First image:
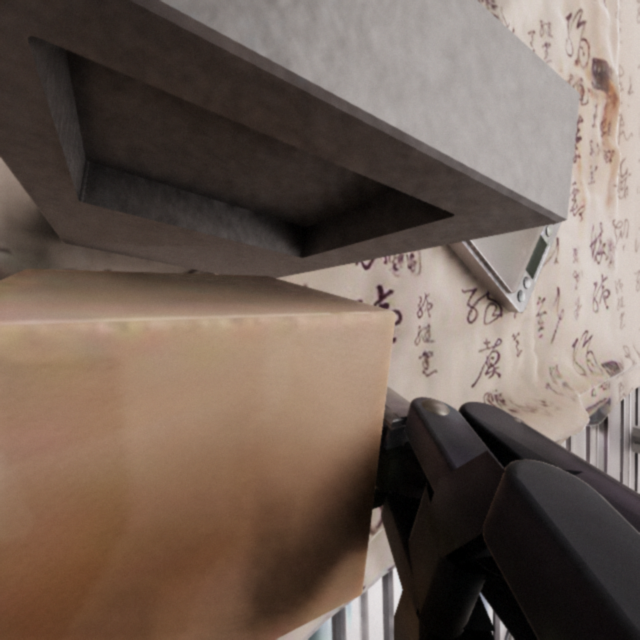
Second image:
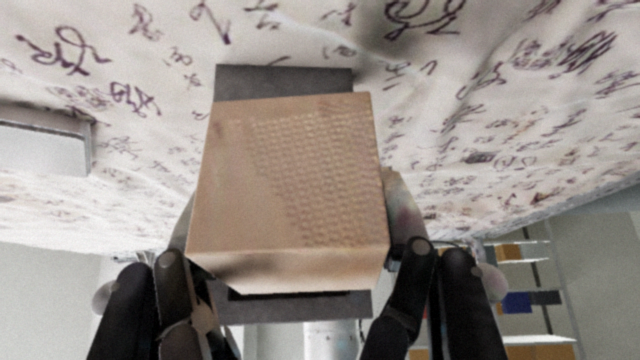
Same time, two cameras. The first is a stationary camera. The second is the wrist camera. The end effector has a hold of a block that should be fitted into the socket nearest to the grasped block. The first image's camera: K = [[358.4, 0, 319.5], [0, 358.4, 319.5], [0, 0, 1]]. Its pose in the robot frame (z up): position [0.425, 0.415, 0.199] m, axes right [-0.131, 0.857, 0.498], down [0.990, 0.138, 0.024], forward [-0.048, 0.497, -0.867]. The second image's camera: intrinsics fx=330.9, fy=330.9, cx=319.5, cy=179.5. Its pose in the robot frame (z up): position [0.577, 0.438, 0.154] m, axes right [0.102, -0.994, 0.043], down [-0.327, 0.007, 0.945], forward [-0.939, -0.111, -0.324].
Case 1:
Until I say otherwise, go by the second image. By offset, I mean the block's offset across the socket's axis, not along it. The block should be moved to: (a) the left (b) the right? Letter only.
a
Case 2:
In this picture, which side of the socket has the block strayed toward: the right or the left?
It has strayed toward the right.
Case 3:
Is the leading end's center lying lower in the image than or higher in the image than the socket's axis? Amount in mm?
Higher, 2 mm
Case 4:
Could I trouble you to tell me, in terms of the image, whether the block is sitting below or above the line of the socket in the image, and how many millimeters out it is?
Above, 2 mm
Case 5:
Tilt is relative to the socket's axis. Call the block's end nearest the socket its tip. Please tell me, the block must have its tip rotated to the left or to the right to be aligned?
To the left.
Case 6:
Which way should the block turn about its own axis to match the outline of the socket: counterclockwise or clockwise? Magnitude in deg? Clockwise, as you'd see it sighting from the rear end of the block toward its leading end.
Counterclockwise, 1 degree
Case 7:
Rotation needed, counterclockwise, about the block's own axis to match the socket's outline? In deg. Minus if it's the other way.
1
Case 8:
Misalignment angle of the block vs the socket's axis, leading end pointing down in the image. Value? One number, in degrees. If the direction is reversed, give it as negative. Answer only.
10
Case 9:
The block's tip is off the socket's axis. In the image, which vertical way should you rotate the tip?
Up
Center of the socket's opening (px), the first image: (240, 207)
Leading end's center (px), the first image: (184, 286)
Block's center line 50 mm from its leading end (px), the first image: (184, 506)
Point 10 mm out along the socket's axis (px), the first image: (233, 254)
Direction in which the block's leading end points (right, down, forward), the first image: [0.08, -0.98, -0.20]
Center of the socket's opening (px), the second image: (289, 237)
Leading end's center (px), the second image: (307, 228)
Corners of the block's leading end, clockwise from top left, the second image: (251, 178), (363, 172), (376, 289), (240, 294)
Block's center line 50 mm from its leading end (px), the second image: (291, 176)
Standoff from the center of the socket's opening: 18 mm
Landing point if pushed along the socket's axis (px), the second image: (304, 234)
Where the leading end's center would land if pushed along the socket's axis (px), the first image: (198, 196)
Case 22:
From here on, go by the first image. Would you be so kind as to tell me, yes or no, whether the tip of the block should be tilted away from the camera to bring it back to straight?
Yes
